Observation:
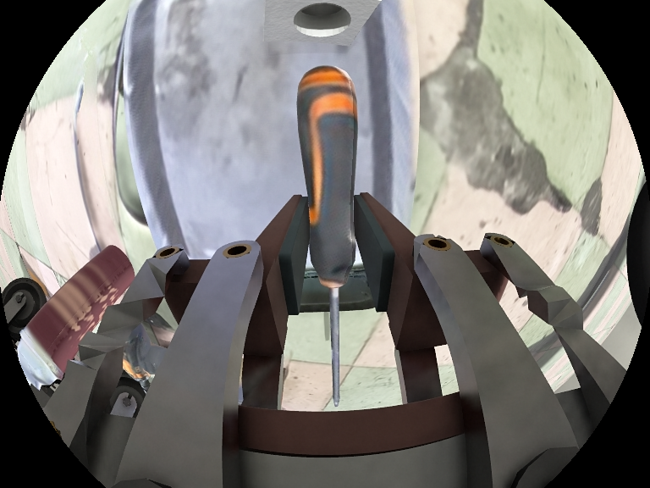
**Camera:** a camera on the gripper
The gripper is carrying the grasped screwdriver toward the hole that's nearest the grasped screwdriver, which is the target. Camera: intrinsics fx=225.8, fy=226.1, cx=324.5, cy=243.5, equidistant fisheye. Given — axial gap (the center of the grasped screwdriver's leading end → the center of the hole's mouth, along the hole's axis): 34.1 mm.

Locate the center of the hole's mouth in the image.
[322, 21]
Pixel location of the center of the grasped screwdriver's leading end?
[325, 69]
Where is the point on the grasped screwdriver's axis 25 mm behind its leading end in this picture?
[327, 115]
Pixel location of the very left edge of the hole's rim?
[293, 23]
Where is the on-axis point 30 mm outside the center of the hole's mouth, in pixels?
[325, 62]
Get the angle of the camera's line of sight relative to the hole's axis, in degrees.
46
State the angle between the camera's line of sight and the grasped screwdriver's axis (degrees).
64
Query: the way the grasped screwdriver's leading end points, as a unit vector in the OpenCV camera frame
[-0.04, -0.95, -0.32]
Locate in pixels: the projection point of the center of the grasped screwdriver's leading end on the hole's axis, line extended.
[325, 68]
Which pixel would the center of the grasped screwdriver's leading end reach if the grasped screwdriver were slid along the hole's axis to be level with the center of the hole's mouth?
[321, 21]
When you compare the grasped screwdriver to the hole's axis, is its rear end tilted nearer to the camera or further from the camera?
further
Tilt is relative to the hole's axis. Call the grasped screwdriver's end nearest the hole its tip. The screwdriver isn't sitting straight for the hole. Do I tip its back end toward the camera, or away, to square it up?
Toward
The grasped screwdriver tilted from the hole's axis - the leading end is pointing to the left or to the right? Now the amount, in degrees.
1° right
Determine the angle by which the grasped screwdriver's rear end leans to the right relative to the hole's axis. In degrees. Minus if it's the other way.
-1
